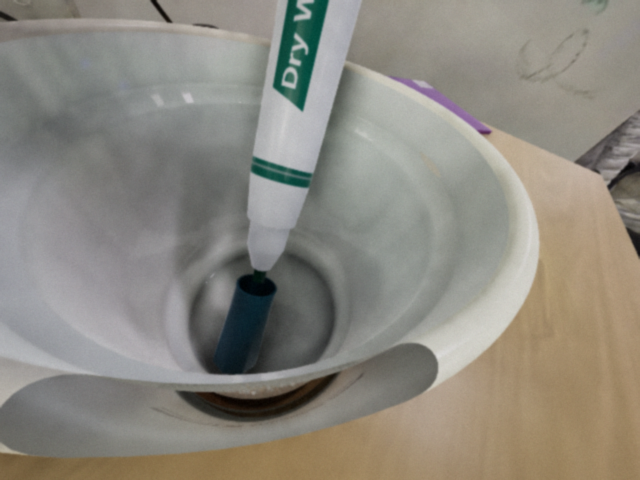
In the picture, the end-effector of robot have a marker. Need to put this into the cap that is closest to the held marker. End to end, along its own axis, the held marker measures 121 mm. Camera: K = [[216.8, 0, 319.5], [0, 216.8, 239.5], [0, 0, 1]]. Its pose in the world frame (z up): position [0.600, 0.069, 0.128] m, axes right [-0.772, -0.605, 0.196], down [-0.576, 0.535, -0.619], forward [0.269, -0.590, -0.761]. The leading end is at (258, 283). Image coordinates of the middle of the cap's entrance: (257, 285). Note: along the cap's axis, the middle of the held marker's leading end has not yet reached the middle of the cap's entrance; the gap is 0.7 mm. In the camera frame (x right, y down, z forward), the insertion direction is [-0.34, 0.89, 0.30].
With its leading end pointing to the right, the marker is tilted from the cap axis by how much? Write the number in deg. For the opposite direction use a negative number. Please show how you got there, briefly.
Leading end at (258, 283)
50 mm back along its center line: (291, 135)
If it were straight, that would be at (302, 140)
The difference has a component of 11.4 px to the left
At about 3.6 px/mm, that's 11.4 / 3.6 = 3.2 mm
Its back end leans asin(3.2 / 50) = 4° that way, so its leading end points to the right
Final answer: +4
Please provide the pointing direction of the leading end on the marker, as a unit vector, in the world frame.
[-0.21, 0.46, -0.86]
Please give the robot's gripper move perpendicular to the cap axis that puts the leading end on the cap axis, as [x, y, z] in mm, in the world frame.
[0.1, 0.2, 0.1]
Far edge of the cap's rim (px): (260, 275)
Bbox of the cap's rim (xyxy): [238, 274, 274, 296]
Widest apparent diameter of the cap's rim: 37 px
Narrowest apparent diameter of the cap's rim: 21 px
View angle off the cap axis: 57°
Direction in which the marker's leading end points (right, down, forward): [-0.28, 0.90, 0.33]
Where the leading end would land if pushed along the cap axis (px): (258, 285)
